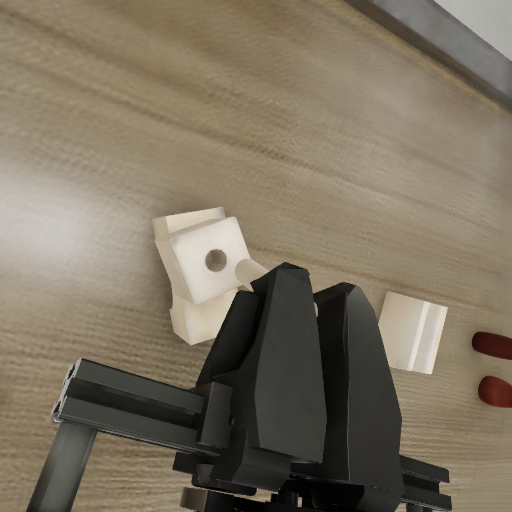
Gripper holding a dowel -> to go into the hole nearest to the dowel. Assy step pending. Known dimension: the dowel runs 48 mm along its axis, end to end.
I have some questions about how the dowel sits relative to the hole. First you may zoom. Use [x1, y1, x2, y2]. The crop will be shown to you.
[190, 200, 300, 310]
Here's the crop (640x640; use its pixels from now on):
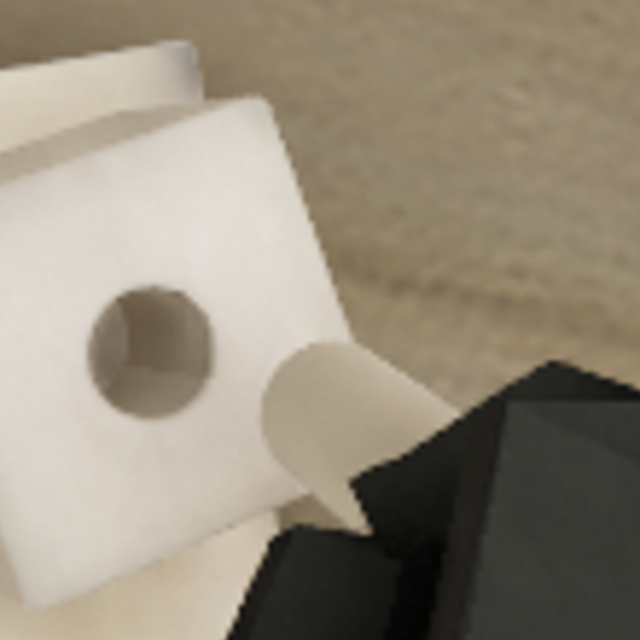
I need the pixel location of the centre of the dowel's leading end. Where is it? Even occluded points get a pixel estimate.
(326, 408)
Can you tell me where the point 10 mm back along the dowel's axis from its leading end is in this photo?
(378, 450)
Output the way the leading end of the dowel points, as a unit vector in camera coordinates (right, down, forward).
[-0.34, -0.22, 0.91]
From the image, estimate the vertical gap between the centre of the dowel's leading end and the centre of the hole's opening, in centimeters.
1.98 cm
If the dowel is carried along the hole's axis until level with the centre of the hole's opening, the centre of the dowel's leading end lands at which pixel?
(208, 388)
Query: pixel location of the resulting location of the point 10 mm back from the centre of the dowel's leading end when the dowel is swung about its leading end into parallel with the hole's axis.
(396, 420)
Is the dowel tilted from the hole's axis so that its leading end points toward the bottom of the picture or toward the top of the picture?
up
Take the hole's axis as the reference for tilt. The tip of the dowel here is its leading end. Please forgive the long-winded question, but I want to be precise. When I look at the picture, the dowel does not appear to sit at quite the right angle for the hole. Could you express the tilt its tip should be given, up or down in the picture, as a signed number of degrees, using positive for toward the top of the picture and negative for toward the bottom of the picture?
-11°
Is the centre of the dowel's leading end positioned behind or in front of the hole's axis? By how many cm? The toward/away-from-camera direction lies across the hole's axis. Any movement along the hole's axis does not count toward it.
behind, 0.45 cm
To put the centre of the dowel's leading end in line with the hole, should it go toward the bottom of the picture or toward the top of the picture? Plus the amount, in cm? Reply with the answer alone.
up, 0.18 cm
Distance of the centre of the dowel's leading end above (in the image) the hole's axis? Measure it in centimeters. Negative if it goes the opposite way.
-0.18
